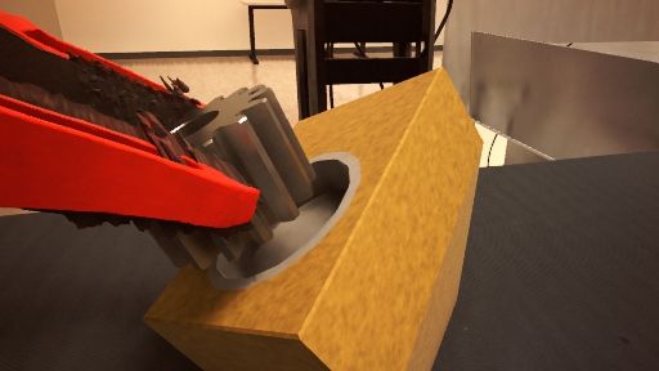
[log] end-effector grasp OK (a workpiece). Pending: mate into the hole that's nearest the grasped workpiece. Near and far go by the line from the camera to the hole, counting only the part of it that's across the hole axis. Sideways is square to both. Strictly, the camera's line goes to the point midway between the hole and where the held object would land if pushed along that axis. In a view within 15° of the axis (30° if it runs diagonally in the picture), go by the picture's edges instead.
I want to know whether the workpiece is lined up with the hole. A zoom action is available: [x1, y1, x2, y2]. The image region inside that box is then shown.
[140, 41, 470, 371]
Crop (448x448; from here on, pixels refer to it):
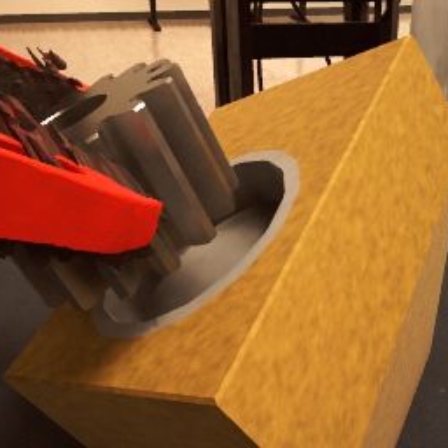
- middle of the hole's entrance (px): [191, 234]
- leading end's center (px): [140, 232]
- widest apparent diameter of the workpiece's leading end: 227 px
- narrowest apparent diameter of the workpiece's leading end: 90 px
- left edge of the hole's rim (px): [105, 310]
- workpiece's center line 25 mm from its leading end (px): [68, 120]
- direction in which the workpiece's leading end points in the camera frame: [0.41, 0.80, 0.44]
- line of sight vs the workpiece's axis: 66.5°
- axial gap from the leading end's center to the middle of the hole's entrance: 8 mm
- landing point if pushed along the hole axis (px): [165, 260]
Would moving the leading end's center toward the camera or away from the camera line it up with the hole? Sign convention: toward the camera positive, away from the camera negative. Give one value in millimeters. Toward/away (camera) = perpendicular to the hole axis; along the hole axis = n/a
-1
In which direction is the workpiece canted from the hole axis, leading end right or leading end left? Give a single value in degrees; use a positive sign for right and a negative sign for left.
-9.3
